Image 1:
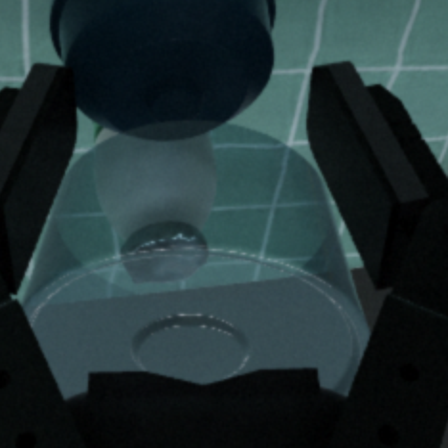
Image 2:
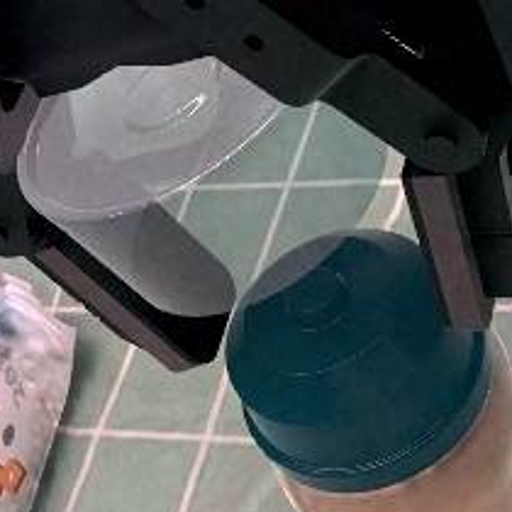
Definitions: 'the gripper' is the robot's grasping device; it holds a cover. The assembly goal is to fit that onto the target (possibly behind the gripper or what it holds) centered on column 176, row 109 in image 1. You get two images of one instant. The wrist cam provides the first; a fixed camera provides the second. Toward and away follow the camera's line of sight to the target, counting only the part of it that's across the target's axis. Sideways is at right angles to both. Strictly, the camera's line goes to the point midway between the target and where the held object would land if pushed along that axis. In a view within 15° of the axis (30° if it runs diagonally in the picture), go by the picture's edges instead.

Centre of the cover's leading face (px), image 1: [192, 217]
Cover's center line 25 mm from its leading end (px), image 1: [190, 352]
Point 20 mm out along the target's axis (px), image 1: [189, 196]
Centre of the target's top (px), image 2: [311, 289]
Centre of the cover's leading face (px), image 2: [255, 198]
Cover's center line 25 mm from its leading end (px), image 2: [170, 87]
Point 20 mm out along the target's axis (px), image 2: [266, 218]
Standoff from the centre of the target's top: 24.8 mm
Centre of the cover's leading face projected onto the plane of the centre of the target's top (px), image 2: [311, 287]
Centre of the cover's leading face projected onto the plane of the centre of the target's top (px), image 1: [176, 108]
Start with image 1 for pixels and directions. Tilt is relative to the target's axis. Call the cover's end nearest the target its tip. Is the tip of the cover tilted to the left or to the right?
The tip is tilted to the right.
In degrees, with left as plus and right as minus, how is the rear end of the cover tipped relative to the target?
+8°
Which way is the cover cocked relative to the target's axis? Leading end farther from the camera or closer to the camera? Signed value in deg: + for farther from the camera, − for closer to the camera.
5
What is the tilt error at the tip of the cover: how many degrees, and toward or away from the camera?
5° away from the camera
